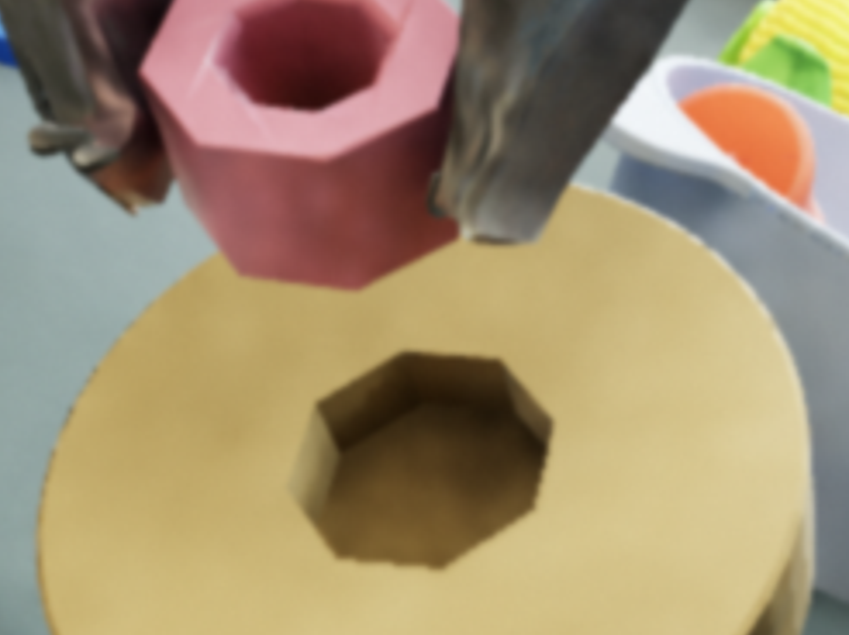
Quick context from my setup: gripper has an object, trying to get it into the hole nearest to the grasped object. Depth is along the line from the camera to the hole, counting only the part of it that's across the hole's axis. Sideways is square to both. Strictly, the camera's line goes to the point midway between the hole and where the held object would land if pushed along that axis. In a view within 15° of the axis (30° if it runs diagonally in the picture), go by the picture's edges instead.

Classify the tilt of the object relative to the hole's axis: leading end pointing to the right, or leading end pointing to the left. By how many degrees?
left, 5°

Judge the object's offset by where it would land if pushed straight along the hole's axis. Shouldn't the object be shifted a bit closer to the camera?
Yes

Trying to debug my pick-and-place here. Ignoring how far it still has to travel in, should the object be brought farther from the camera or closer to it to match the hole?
Closer
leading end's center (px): [338, 182]
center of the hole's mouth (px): [421, 455]
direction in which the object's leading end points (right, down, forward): [-0.03, 0.55, 0.83]
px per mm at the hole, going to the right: 12.3
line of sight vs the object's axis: 45°
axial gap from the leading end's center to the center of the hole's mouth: 24 mm
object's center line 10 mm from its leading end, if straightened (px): [298, 80]
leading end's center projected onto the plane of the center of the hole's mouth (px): [415, 381]
